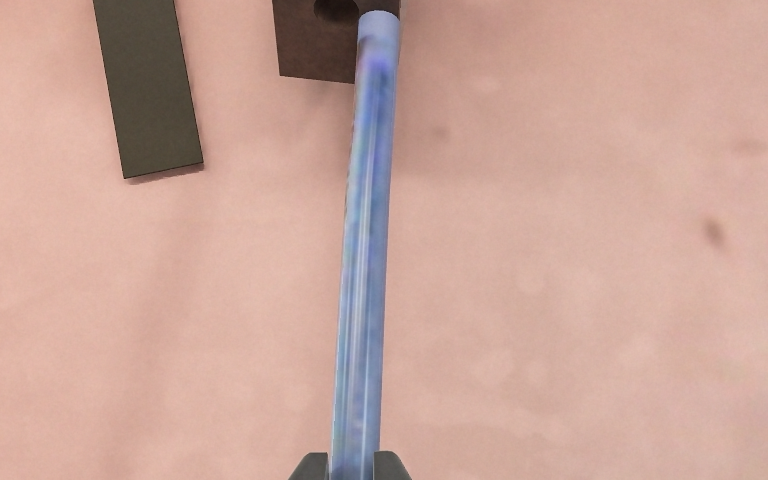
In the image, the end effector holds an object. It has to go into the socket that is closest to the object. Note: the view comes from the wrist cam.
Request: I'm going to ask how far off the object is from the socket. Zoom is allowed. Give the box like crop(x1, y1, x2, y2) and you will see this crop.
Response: crop(230, 0, 480, 250)
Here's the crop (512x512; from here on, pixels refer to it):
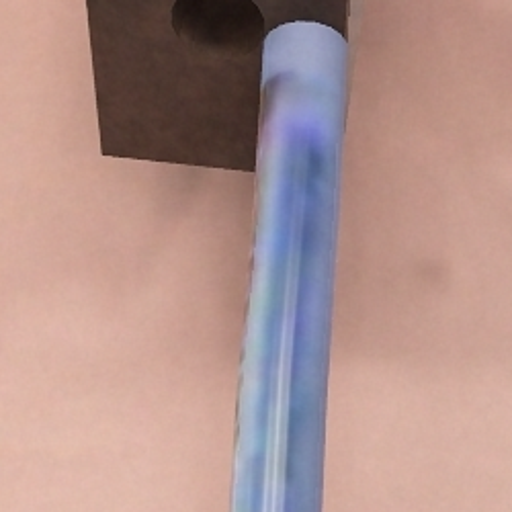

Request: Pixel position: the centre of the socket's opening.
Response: (217, 22)

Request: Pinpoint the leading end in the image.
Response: (305, 47)

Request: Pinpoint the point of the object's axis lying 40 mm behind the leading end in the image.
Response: (283, 463)

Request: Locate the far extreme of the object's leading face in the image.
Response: (298, 71)

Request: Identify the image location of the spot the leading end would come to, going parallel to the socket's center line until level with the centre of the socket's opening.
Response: (307, 38)

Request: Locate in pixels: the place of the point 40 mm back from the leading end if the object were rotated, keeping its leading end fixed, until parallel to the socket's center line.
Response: (243, 402)

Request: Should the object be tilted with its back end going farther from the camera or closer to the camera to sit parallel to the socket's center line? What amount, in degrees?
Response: Closer, 13°

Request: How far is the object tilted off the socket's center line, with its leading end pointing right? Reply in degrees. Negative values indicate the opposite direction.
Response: -6

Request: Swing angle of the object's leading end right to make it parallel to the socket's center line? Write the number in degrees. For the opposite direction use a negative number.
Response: 6
